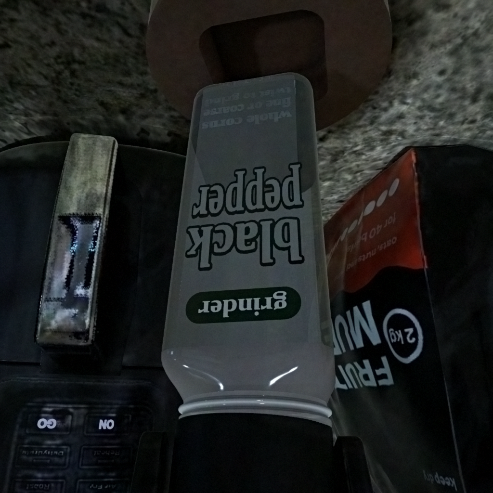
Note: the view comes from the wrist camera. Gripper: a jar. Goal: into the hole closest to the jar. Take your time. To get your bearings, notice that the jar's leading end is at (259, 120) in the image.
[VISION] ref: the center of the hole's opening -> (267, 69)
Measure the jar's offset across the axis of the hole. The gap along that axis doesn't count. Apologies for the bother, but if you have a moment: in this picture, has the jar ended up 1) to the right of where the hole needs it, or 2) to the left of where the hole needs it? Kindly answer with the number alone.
2

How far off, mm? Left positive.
4 mm
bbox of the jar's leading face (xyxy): [194, 67, 314, 161]
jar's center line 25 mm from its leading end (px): (259, 160)
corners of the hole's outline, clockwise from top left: (191, 29), (324, 4), (329, 101), (226, 115)
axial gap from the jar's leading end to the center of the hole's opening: 18 mm

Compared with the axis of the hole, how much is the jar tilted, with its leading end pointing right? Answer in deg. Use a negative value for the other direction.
0

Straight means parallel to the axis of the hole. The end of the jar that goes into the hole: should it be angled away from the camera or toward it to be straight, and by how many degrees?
Toward the camera, 9°

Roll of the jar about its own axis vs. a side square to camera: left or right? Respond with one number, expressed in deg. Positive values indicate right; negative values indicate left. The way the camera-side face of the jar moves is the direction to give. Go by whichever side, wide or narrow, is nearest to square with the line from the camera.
-11
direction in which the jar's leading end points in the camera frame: [0.03, -0.86, 0.51]
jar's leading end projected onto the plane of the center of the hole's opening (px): (259, 90)
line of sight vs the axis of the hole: 45°
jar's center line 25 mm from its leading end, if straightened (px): (259, 165)

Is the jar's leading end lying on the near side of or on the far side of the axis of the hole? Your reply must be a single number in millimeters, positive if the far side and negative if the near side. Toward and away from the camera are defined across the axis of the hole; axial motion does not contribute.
14

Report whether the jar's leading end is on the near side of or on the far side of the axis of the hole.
far side
